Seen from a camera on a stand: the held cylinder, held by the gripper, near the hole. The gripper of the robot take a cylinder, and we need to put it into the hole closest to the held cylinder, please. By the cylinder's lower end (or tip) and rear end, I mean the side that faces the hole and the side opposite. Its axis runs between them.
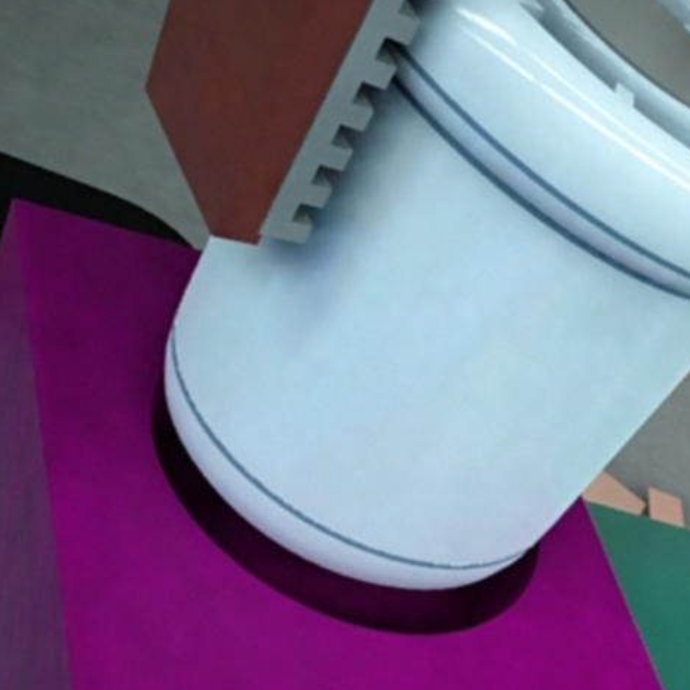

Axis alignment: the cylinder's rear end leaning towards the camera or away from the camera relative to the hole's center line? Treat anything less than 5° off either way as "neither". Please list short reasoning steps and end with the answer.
If it were straight, the cylinder would be seen about 50° from end-on
It's seen about 50° from end-on
Its rear end leans 50 - 50 = 0°
=> neither

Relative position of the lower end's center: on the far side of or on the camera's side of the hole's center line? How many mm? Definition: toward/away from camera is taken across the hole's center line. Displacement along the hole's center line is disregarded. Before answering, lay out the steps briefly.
Lower end at [362, 445], hole at [368, 467]
Gap along the axis ≈ 1.0 mm
Pushed straight in, it lands at [358, 450]
Its miss has a component of 9.0 px away from the camera
Scale that way ≈ 4.89 px/mm
Offset = 9.0 / 4.89 = 1.8 mm
=> 1.8 mm to the far side

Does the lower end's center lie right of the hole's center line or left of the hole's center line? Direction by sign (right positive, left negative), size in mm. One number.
-2.1

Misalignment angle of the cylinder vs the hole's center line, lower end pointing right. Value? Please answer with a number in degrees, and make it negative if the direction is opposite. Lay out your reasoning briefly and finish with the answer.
Lower end at [362, 445]
50 mm back along its center line: [566, 139]
If it were straight, that would be at [564, 138]
The difference has a component of 2.4 px right
At about 10.2 px/mm, that's 2.4 / 10.2 = 0.2 mm
Its rear end leans asin(0.2 / 50) = 0° that way
=> 0

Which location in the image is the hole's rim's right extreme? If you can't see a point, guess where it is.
[536, 571]
